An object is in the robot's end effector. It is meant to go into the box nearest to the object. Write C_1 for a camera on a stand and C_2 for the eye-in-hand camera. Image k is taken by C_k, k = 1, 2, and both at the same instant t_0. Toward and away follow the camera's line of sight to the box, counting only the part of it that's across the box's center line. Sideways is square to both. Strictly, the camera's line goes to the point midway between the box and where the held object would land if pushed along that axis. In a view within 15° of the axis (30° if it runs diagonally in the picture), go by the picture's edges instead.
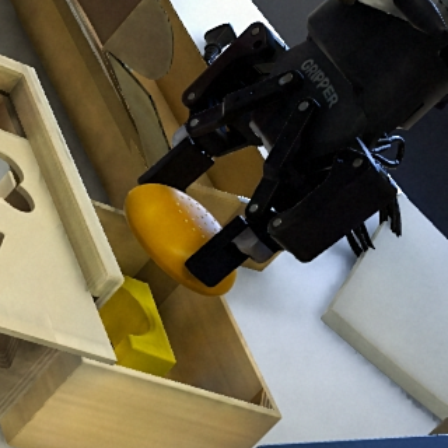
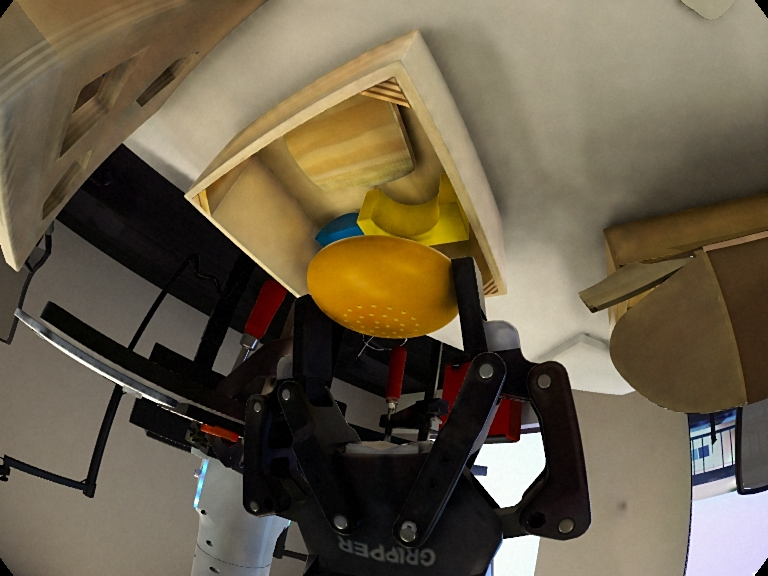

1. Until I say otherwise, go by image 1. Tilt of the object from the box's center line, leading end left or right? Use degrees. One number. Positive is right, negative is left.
-3
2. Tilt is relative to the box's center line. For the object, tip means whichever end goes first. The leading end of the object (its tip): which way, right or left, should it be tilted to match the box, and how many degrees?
Right, 3°
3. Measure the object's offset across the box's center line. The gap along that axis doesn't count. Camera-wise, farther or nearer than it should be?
Farther
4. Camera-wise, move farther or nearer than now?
Nearer
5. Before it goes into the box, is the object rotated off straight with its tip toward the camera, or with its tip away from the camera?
It's rotated with its tip toward the camera.
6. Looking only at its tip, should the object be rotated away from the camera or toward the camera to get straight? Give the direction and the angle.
Away from the camera, 3°
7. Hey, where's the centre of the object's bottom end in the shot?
(173, 246)
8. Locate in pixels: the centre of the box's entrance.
(144, 292)
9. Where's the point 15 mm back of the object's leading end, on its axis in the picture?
(193, 227)
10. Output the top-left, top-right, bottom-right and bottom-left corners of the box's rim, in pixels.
(16, 177), (192, 238), (274, 409), (87, 357)
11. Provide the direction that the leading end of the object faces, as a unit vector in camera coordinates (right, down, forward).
[-0.62, 0.67, 0.41]
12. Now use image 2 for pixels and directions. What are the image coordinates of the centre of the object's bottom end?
(387, 281)
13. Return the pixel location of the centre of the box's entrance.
(344, 242)
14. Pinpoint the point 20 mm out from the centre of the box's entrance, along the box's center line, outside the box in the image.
(333, 274)
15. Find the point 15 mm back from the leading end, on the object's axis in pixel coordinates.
(382, 311)
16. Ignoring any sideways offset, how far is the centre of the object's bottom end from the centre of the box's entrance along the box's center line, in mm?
18.6 mm
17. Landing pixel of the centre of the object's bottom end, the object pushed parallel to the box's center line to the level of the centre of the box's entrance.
(393, 251)
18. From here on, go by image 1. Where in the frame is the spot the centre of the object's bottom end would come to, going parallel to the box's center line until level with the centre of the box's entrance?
(151, 270)
